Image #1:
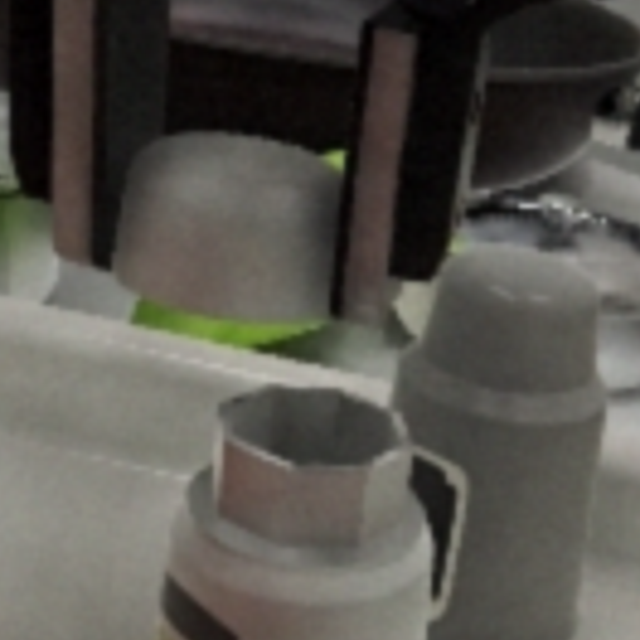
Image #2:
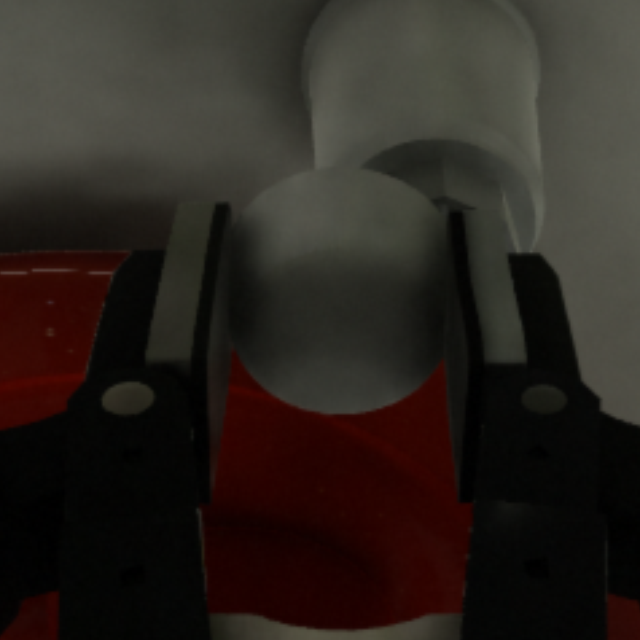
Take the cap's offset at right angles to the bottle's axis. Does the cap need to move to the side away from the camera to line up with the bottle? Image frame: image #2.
Yes
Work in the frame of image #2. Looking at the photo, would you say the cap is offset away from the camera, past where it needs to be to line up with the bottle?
No
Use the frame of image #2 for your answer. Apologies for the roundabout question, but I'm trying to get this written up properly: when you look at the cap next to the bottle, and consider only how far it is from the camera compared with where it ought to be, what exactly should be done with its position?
Move it farther from the camera
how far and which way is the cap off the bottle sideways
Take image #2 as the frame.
14 mm left
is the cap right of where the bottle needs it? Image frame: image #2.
no
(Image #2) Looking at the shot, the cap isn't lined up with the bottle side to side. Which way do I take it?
Right
